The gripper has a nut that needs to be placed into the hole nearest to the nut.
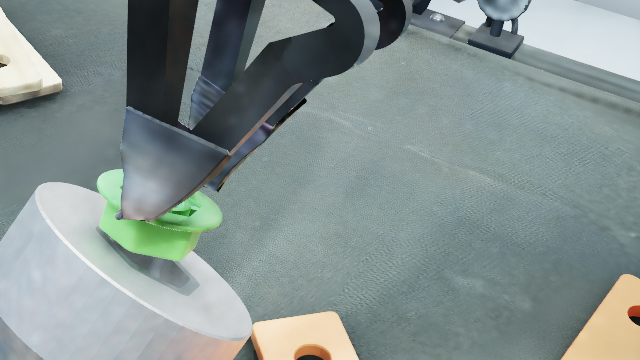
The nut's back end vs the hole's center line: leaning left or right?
Left
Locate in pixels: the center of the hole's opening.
[149, 257]
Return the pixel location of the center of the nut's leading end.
[147, 237]
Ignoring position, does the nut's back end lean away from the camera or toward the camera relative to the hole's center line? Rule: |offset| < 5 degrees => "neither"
Toward
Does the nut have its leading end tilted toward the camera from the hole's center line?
No
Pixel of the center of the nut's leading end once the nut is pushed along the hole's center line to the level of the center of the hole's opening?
[135, 254]
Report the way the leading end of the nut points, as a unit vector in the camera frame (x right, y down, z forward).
[-0.35, 0.90, 0.27]
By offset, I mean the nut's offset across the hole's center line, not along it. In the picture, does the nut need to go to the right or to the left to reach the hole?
It needs to go to the right.
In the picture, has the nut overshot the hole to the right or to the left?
It has overshot to the left.
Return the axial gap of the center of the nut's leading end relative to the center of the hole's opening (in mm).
5.9 mm
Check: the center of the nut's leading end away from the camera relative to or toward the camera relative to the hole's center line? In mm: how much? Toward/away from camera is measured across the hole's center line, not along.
Toward, 5.4 mm
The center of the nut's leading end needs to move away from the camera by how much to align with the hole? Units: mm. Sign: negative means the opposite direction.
5.4
